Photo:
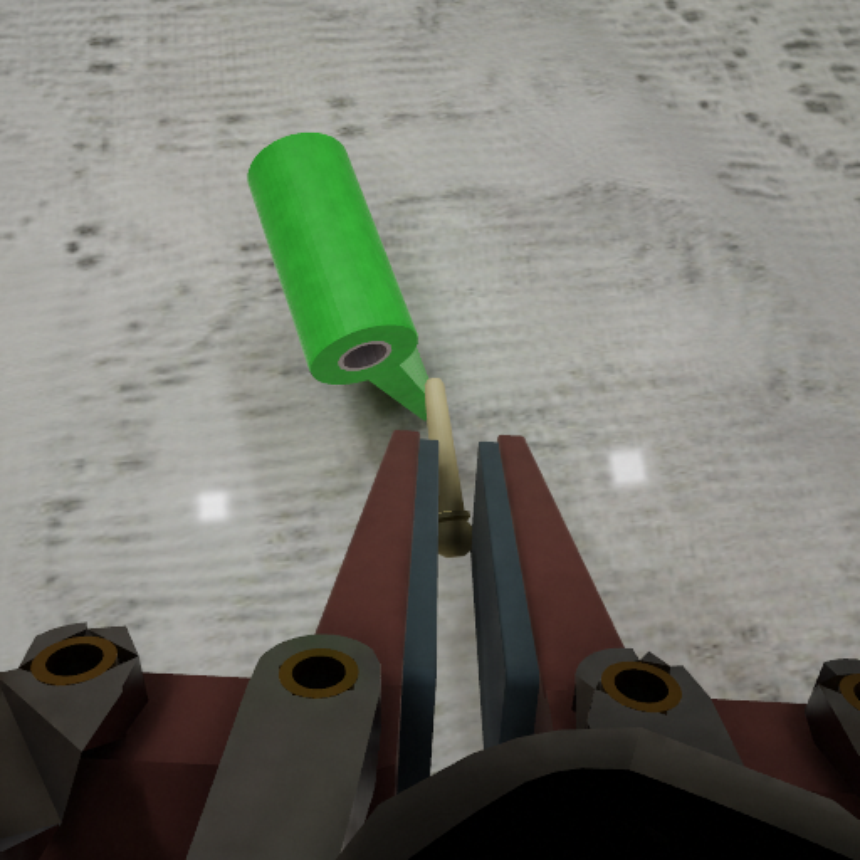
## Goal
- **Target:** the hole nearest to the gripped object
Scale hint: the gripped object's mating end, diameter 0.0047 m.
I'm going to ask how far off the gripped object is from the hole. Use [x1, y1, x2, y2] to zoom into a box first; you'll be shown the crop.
[270, 200, 590, 520]
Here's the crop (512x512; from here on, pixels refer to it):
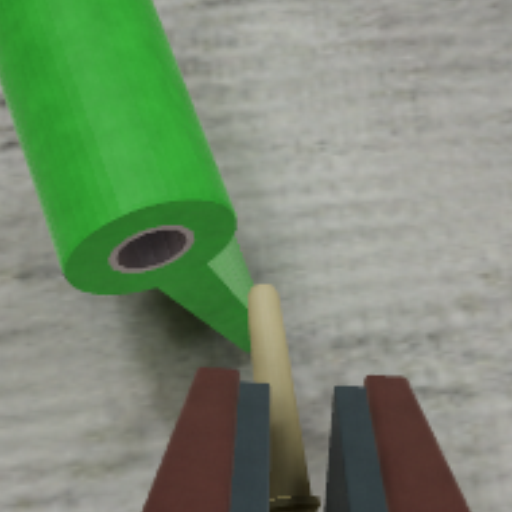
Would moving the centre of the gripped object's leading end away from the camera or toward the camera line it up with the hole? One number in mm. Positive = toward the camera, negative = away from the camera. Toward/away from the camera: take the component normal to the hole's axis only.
-3
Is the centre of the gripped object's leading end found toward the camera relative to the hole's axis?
yes
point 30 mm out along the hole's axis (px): (240, 495)
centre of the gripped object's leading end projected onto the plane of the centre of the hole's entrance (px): (230, 205)
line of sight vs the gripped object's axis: 73.4°
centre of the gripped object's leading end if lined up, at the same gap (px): (181, 330)
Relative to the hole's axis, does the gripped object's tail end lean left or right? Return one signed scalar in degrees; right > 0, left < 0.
-13.3
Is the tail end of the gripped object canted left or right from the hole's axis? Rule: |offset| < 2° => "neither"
left
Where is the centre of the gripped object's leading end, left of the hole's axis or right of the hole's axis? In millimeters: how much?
right, 10 mm
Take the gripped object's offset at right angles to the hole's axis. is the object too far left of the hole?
no
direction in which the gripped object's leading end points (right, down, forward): [-0.12, -0.97, 0.23]
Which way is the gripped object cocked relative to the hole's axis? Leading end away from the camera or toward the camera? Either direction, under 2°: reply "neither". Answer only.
toward
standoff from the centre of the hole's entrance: 10 mm
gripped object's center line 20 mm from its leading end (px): (284, 472)
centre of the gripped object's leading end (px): (261, 287)
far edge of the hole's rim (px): (158, 264)
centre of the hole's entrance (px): (151, 249)
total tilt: 14.7°
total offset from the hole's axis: 10 mm
